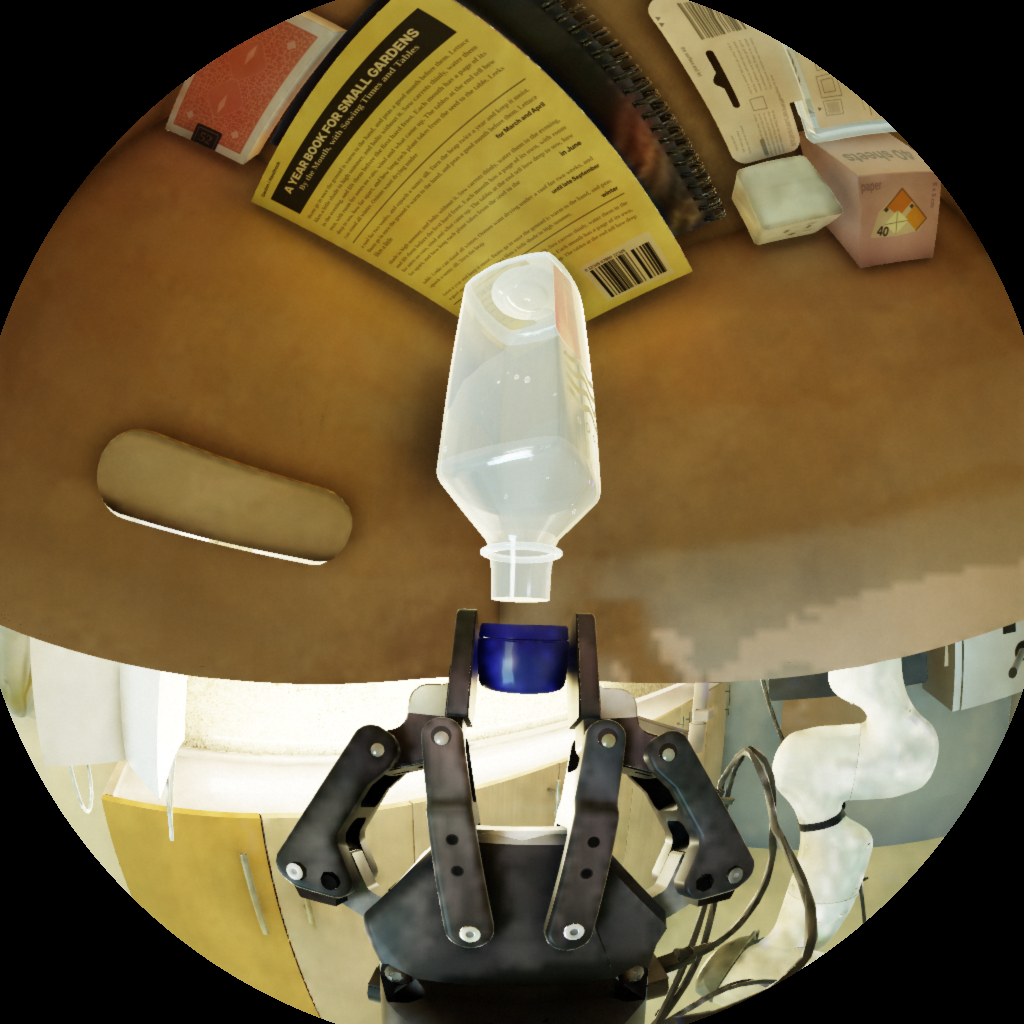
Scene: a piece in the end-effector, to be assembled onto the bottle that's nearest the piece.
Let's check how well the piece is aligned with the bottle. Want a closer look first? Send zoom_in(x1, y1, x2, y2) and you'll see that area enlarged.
zoom_in(440, 520, 620, 700)
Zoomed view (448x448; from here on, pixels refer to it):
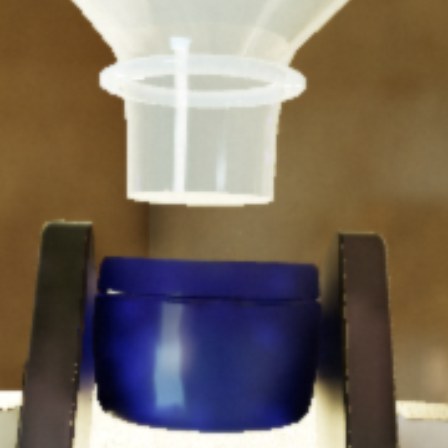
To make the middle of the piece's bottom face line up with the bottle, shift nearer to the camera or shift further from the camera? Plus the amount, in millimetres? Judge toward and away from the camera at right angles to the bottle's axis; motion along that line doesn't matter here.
Can't tell exactly from this view: somewhere between 5 mm further and 24 mm further. A closer look or another angle would help.
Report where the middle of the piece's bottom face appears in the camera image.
(209, 261)
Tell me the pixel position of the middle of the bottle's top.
(199, 199)
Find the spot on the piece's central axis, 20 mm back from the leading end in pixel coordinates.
(203, 402)
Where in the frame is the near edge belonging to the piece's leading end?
(210, 260)
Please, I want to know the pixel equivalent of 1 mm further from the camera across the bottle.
0.5
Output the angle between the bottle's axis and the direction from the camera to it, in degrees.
85°
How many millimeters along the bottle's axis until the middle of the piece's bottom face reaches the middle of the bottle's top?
10 mm
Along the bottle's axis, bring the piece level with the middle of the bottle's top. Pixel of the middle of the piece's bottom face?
(211, 189)
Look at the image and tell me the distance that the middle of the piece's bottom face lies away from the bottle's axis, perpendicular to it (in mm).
16 mm
